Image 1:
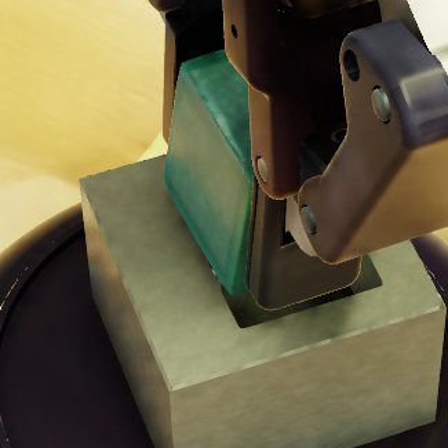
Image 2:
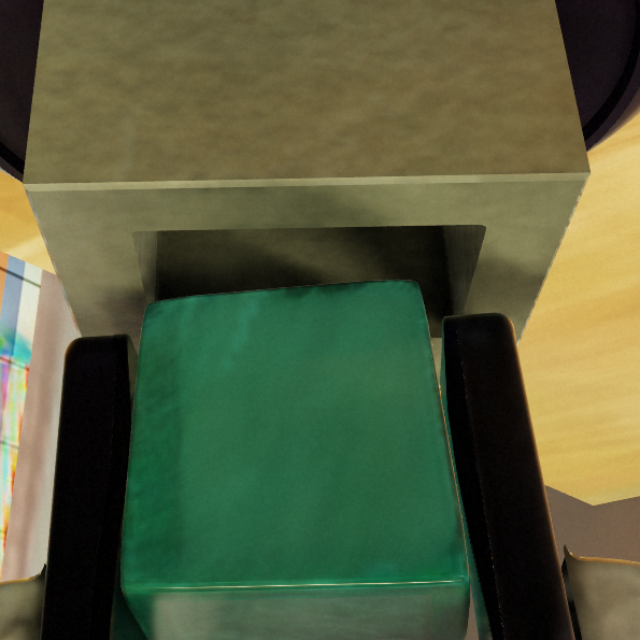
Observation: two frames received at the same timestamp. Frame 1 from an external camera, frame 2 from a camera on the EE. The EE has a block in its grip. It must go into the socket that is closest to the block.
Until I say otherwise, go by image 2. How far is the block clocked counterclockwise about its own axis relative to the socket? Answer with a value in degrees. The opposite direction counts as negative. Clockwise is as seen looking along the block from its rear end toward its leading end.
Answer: 6
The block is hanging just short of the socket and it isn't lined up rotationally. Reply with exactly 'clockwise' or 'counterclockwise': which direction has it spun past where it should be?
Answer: counterclockwise
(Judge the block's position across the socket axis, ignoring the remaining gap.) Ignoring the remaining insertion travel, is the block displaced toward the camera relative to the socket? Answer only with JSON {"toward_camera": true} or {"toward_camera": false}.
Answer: {"toward_camera": false}
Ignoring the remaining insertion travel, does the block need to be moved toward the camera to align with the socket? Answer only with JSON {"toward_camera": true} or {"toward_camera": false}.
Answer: {"toward_camera": true}
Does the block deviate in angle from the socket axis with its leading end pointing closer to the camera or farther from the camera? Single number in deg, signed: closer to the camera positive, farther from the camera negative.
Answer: -6
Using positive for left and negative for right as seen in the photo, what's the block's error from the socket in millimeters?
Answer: +2.0 mm
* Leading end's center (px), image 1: [250, 223]
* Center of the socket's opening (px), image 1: [277, 236]
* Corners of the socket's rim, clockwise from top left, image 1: [174, 188], [312, 148], [384, 286], [239, 329]
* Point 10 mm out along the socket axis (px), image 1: [277, 204]
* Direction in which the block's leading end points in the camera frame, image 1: [-0.08, 0.65, 0.76]
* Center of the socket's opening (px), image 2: [305, 288]
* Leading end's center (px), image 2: [291, 337]
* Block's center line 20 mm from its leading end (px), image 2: [296, 497]
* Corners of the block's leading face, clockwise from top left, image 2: [139, 291], [427, 272], [428, 378], [176, 391]
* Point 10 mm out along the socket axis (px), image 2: [309, 368]
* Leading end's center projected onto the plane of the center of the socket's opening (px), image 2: [290, 306]
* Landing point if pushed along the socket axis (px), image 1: [250, 236]
